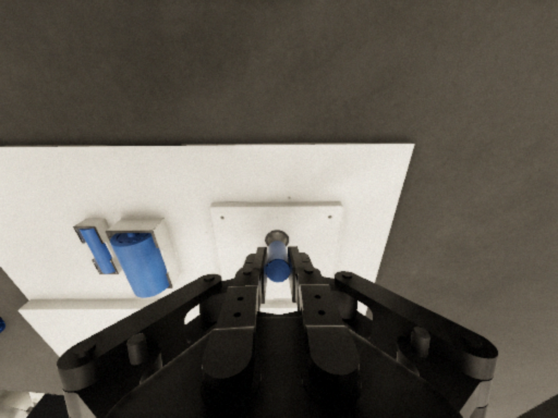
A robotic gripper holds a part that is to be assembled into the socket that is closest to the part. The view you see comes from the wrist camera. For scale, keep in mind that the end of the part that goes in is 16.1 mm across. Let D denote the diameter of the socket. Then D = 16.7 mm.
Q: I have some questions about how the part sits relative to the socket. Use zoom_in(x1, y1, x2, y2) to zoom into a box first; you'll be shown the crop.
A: zoom_in(220, 180, 350, 310)
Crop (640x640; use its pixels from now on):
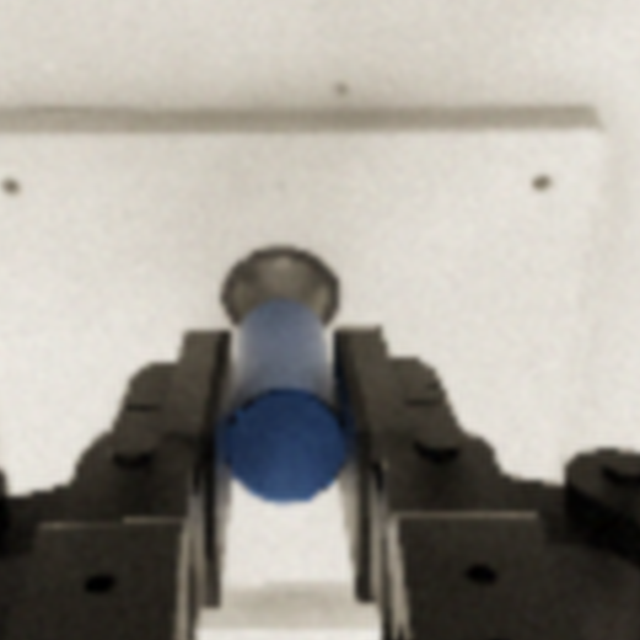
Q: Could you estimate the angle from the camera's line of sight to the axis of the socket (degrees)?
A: 37°
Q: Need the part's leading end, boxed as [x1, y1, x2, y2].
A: [236, 297, 326, 383]
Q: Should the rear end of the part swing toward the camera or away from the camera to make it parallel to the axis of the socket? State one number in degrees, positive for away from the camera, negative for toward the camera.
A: 23
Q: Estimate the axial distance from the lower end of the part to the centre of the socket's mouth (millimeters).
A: 5.5 mm
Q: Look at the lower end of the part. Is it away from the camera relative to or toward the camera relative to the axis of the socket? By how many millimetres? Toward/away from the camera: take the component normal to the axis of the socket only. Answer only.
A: away, 5.7 mm
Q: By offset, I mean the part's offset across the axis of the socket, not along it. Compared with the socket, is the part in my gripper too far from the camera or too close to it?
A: It's too far from the camera.
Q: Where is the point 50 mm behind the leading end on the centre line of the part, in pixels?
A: (284, 447)
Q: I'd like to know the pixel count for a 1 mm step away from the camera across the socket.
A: 4.5
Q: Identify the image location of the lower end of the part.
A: (281, 340)
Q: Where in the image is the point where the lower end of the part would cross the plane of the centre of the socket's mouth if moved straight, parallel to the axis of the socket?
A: (281, 321)
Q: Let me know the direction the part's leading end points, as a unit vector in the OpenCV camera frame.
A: [-0.01, -0.09, 1.00]
